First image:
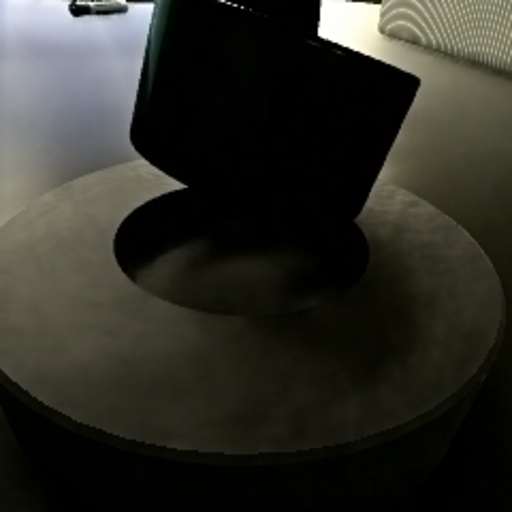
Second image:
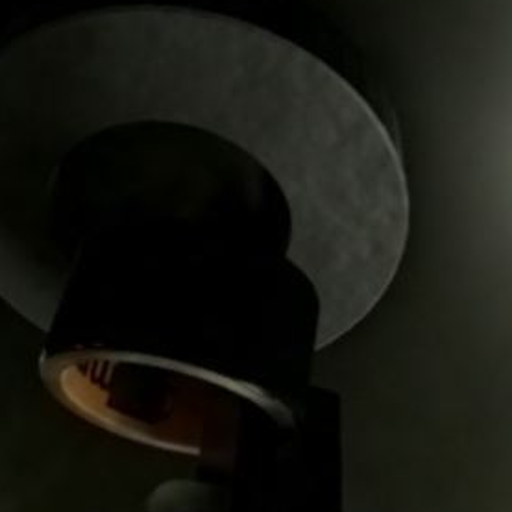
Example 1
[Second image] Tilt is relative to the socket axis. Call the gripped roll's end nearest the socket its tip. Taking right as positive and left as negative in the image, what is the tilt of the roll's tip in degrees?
4°
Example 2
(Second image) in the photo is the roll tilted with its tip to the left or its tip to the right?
right
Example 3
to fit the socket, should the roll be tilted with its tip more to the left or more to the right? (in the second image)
left
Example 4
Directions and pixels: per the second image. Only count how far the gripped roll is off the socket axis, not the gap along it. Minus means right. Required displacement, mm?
8 mm
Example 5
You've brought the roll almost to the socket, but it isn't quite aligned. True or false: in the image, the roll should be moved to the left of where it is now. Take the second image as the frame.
True
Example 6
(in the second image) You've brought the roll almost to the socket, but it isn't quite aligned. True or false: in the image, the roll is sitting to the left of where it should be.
False
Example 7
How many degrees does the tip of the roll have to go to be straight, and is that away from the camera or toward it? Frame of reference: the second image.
16°, away from the camera
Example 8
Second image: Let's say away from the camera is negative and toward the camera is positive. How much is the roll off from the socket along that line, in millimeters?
-6 mm
